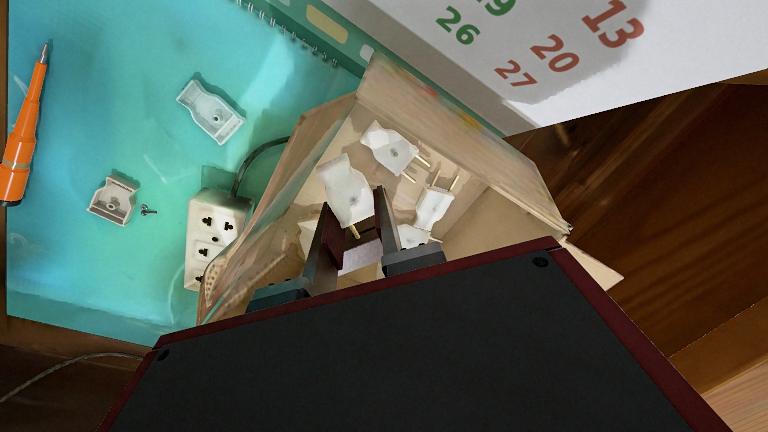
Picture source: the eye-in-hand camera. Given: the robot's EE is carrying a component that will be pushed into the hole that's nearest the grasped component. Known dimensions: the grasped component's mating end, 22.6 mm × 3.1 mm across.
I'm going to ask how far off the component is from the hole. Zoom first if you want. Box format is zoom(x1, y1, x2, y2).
zoom(310, 120, 440, 250)
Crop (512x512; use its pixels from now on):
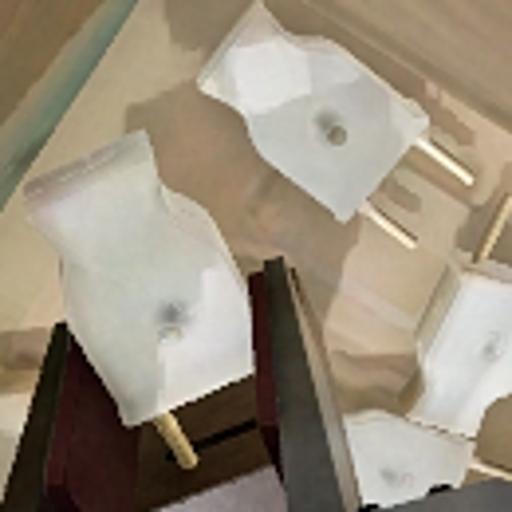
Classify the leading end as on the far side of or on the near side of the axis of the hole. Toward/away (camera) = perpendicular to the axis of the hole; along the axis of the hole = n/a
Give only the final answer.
Near side
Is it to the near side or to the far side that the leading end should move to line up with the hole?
Far side
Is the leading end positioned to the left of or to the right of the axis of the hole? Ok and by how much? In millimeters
Right, 2 mm
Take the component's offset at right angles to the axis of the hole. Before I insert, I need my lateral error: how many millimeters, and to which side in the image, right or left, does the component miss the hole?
2 mm, right
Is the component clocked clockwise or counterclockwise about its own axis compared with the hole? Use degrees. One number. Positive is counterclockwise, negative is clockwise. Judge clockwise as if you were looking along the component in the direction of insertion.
5
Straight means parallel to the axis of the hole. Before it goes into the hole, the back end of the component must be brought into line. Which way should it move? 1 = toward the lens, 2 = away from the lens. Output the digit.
2
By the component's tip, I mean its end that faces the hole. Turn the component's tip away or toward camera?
toward
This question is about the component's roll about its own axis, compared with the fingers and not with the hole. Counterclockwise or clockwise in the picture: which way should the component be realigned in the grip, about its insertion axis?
clockwise
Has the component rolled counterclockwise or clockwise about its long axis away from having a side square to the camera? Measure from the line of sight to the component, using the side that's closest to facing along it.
Clockwise
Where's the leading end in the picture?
[238, 441]
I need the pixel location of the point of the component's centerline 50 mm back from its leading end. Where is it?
[113, 225]
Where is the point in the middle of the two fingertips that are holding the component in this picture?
[191, 350]
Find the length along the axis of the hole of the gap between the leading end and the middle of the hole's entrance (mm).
1 mm
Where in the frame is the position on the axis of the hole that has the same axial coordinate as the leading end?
[218, 431]
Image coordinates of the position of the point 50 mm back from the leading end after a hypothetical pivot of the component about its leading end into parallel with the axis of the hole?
[113, 203]
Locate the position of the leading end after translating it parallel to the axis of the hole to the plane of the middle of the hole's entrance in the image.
[241, 447]
